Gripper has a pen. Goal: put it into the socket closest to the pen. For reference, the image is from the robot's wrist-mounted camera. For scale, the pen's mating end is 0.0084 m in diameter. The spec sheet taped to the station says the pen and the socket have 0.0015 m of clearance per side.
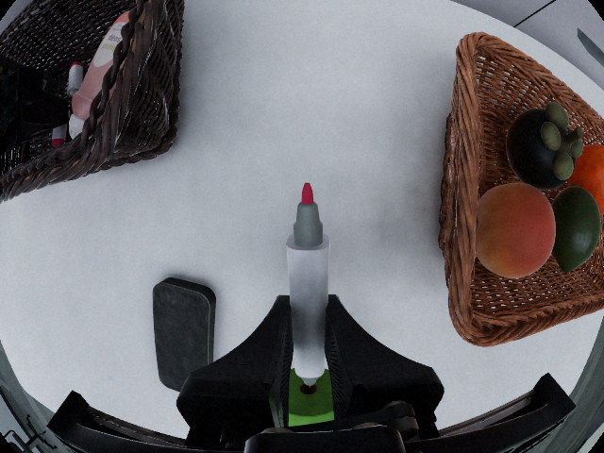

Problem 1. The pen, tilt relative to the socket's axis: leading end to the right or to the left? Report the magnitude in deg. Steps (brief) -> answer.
Leading end at [309, 387]
50 mm back along its center line: [309, 335]
If it were straight, that would be at [310, 318]
The difference has a component of 0.9 px to the left
At about 1.97 px/mm, that's 0.9 / 1.97 = 0.5 mm
Its rear end leans asin(0.5 / 50) = 1° that way, so its leading end points to the right
Answer: Right, 1°
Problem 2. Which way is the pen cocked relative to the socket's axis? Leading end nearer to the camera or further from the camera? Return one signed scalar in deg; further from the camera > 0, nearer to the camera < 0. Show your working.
If it were straight, the pen would be seen about 47° from end-on
It's seen about 31° from end-on
Its rear end leans 47 - 31 = 16° nearer to the camera, so its leading end points further from the camera
Answer: 16
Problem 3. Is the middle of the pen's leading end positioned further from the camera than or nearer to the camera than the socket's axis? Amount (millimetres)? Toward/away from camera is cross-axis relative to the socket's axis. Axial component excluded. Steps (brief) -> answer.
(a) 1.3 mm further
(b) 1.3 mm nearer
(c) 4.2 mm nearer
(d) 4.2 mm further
Leading end at [309, 387], socket at [308, 388]
Gap along the axis ≈ 5.0 mm
Pushed straight in, it lands at [309, 392]
Its miss has a component of 4.2 px nearer to the camera
Scale that way ≈ 1.01 px/mm
Offset = 4.2 / 1.01 = 4.2 mm
Answer: c
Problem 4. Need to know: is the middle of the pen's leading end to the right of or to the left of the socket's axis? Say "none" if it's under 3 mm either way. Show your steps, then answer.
Leading end at [309, 387], socket at [308, 388]
Gap along the axis ≈ 5.0 mm
Pushed straight in, it lands at [309, 392]
Its miss has a component of 1.4 px to the right
Scale that way ≈ 1.58 px/mm
Offset = 1.4 / 1.58 = 0.9 mm
Answer: none
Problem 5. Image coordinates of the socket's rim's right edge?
[317, 388]
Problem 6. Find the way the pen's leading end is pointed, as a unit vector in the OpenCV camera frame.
[0.02, 0.93, 0.38]
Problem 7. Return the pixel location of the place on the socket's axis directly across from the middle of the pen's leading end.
[308, 383]
